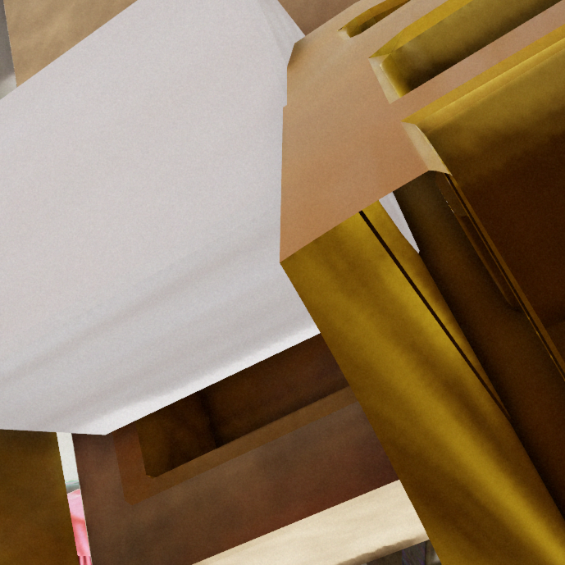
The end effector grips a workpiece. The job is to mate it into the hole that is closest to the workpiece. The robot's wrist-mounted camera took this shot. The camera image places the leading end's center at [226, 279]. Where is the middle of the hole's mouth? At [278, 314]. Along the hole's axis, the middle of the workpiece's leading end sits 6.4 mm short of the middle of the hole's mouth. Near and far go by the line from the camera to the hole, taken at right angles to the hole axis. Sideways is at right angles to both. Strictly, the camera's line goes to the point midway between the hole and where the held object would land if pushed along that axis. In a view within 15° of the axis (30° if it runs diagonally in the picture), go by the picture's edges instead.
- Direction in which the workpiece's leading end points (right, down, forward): [0.48, 0.18, 0.86]
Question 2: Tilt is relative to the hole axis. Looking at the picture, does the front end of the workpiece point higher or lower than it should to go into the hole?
higher
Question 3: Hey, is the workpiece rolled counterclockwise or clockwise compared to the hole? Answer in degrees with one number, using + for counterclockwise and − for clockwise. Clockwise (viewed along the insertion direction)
-1
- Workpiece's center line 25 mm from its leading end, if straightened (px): [38, 153]
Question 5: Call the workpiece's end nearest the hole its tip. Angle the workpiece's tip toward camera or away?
toward
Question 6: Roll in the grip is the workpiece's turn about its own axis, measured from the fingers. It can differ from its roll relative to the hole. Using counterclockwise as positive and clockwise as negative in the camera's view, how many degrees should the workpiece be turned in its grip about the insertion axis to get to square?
+2°
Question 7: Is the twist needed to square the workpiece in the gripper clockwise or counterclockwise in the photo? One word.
counterclockwise
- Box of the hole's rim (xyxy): [113, 138, 506, 481]
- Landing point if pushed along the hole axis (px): [260, 302]
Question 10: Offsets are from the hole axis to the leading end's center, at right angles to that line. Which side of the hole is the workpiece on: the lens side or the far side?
the far side
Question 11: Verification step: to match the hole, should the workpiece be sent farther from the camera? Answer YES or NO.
NO
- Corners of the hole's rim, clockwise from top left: [113, 316], [416, 138], [506, 311], [147, 481]
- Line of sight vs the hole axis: 34°
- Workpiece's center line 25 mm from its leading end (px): [56, 203]
